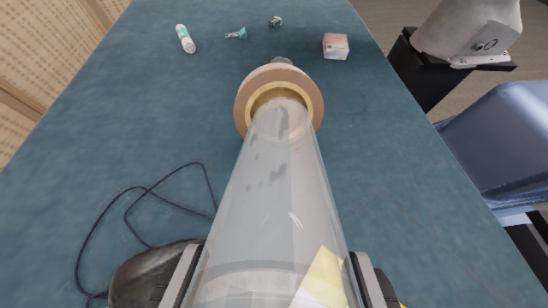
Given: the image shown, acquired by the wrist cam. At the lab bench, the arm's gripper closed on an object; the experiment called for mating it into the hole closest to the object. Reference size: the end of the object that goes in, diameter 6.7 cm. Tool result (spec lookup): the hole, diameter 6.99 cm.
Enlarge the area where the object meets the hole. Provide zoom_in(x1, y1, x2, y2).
zoom_in(120, 8, 420, 308)
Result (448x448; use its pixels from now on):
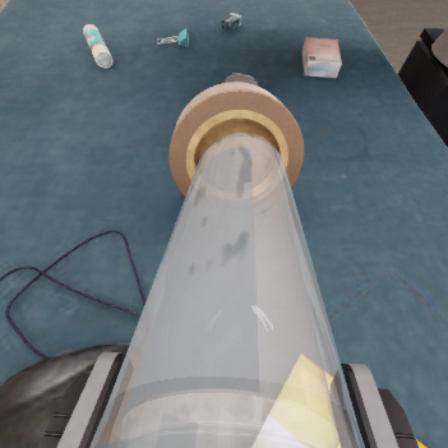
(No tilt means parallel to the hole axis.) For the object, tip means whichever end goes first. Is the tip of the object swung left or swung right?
It's swung right.
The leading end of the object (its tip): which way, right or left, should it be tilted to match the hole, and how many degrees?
Left, 7°
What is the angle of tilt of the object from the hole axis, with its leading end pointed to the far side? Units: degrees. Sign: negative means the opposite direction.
2
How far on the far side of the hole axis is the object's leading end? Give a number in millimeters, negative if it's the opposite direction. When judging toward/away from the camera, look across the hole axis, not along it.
5
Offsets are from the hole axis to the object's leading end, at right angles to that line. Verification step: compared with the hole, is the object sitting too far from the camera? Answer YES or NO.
YES
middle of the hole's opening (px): (237, 163)
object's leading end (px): (240, 175)
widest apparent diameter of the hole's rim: 88 px
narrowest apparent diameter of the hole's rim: 81 px
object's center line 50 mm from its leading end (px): (239, 210)
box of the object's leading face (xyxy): [198, 132, 284, 211]
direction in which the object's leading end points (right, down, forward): [0.05, -0.57, 0.82]
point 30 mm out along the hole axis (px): (241, 180)
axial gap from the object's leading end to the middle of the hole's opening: 13 mm
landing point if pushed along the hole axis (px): (239, 168)
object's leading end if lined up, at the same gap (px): (239, 170)
